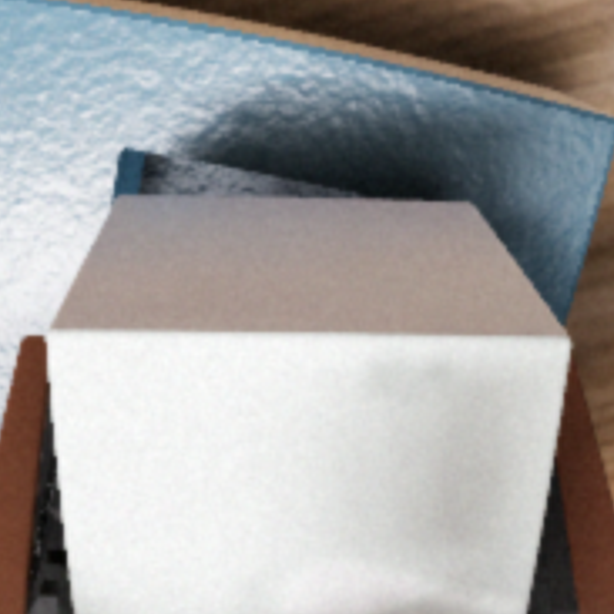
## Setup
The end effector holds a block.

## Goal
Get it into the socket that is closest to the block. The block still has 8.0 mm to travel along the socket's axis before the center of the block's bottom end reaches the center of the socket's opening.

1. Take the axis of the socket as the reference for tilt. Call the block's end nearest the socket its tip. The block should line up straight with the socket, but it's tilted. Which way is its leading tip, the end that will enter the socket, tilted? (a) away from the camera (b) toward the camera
b

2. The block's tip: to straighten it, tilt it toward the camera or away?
Away, by 3.1°.

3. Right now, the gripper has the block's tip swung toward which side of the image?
Left

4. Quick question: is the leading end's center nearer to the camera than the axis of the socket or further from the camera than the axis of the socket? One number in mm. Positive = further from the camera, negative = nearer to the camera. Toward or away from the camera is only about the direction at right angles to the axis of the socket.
-1.4

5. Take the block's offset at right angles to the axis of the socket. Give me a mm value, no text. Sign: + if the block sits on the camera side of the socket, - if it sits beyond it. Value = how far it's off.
1.4

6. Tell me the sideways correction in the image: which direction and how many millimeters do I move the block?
Left, 4.8 mm

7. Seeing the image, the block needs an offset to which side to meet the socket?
The left

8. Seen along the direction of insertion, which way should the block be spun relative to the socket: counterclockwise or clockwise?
It should be spun clockwise.

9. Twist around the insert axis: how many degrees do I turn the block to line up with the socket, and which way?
9.8°, clockwise

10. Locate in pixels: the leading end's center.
[291, 367]

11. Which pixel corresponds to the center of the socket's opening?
[261, 354]

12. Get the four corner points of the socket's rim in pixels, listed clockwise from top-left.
[120, 146], [472, 218], [388, 535], [74, 476]

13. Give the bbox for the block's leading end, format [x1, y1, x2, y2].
[116, 193, 474, 514]

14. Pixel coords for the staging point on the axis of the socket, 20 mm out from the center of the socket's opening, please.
[254, 403]

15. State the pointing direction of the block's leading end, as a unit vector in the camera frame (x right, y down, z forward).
[-0.07, -0.40, 0.91]

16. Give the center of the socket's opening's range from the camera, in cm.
16.1 cm

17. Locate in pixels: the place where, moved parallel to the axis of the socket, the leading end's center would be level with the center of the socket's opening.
[292, 348]

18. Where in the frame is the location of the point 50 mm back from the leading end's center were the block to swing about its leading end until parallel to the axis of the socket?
[281, 536]
